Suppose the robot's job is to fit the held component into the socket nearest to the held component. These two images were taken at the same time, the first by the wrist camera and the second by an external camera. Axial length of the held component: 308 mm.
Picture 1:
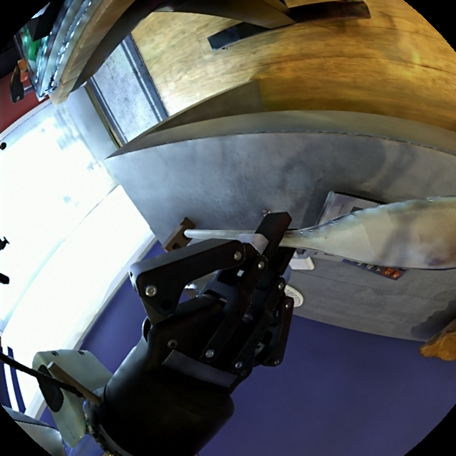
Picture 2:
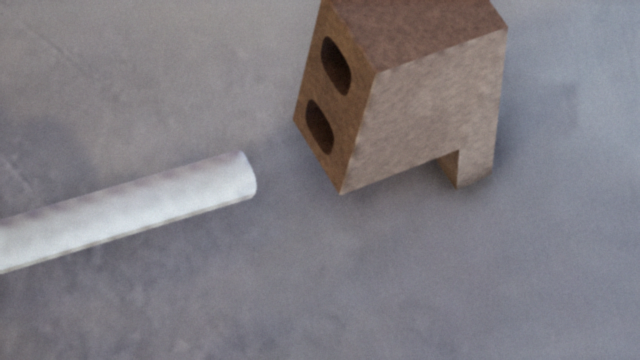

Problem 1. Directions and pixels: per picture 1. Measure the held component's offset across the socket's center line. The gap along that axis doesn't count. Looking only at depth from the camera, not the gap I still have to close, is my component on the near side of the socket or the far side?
It's on the near side.
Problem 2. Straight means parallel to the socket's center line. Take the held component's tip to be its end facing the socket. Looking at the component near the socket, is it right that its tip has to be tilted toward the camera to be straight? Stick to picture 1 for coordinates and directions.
No
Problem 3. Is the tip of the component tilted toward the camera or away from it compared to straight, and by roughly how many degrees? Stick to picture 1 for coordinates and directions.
Toward the camera, 6.1°
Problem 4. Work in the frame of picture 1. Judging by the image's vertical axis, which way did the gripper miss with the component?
Up
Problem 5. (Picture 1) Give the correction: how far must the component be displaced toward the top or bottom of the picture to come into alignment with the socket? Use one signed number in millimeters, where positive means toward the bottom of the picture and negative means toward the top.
+2.8 mm
